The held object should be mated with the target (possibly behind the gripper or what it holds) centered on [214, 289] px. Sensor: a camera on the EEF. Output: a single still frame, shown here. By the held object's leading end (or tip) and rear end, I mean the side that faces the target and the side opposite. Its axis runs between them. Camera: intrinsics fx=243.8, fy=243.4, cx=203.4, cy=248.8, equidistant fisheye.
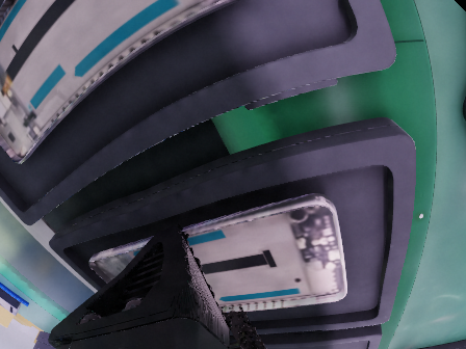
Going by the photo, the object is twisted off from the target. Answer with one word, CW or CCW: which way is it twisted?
CCW
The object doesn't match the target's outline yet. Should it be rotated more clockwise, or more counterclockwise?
It should be rotated more clockwise.
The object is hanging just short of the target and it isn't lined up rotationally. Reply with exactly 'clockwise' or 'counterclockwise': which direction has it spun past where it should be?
counterclockwise
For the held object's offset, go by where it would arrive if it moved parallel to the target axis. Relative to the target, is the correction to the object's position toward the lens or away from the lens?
Away from the lens
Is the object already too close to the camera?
Yes
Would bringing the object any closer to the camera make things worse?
Yes
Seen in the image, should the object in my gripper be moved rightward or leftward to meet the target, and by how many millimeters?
Rightward, 9.3 mm
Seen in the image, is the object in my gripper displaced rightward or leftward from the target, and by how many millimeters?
Leftward, 9.3 mm
